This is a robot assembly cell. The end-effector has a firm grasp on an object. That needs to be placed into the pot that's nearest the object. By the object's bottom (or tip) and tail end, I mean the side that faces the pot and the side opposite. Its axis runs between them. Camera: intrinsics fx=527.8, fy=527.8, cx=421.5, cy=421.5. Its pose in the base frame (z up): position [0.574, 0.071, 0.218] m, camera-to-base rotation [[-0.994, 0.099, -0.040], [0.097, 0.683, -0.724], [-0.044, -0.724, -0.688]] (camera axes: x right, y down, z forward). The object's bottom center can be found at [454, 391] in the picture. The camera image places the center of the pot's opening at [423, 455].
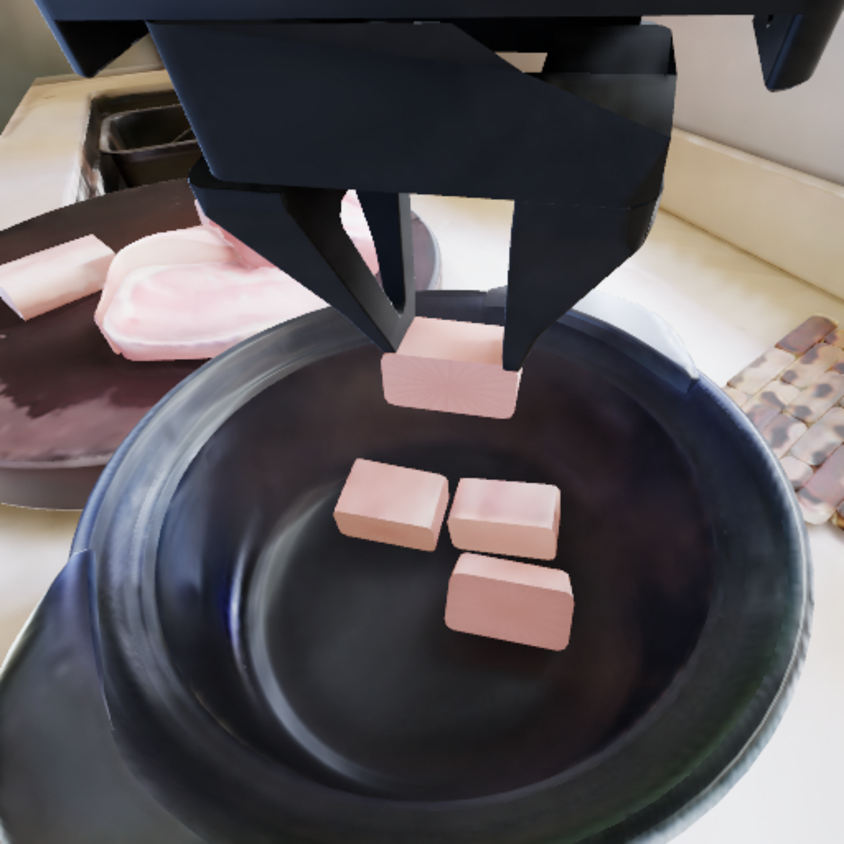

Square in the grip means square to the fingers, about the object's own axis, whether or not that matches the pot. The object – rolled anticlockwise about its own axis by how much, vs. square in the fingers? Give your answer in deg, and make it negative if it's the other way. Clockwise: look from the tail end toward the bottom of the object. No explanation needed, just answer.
1
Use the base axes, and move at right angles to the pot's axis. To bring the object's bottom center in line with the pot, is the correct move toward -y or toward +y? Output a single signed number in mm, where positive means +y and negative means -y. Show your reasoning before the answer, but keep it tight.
Move to the right ≈ -9.6 mm, along [-0.99, 0.10, 0.00]
Move further from the camera ≈ -26.0 mm, along [-0.10, -0.99, 0.00]
y: -9.6 × 0.1 + -26.0 × -0.99 = 24.8 mm
Final answer: 24.8
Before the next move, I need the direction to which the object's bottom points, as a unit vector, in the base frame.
[0.01, 0.02, -1.00]
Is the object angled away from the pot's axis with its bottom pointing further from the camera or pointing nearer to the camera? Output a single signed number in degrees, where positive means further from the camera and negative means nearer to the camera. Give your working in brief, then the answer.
Bottom at [454, 391]
10 mm back along its center line: [454, 365]
If it were straight, that would be at [454, 365]
The difference has a component of 0.4 px further from the camera
At about 2.04 px/mm, that's 0.4 / 2.04 = 0.2 mm
Its tail end leans asin(0.2 / 10) = 1° that way, so its bottom points nearer to the camera
Final answer: -1
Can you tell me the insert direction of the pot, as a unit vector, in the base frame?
[0.00, 0.00, -1.00]
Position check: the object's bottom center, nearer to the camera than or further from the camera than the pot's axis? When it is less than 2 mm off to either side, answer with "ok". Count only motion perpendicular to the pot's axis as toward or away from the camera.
Further
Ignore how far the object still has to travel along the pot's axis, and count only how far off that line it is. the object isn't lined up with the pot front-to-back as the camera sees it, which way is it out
back, away from the camera
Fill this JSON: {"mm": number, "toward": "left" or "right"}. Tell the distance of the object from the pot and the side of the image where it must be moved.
{"mm": 9.6, "toward": "left"}
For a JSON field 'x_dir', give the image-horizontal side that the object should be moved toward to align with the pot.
left
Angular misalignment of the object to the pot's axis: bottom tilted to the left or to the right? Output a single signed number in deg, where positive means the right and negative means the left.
-1
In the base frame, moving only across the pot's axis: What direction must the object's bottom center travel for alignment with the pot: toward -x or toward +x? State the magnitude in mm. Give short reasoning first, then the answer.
Move to the right ≈ -9.6 mm, along [-0.99, 0.10, 0.00]
Move further from the camera ≈ -26.0 mm, along [-0.10, -0.99, 0.00]
x: -9.6 × -0.99 + -26.0 × -0.1 = 12.1 mm
Final answer: 12.1 mm +x
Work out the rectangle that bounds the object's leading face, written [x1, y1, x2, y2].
[386, 364, 518, 421]
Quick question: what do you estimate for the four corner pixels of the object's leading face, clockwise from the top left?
[404, 364], [518, 378], [510, 421], [386, 404]
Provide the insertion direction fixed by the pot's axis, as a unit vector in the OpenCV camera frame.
[0.04, 0.72, 0.69]
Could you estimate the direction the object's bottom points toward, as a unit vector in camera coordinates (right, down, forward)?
[0.03, 0.74, 0.68]
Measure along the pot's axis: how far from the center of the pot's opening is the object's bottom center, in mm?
0.9 mm
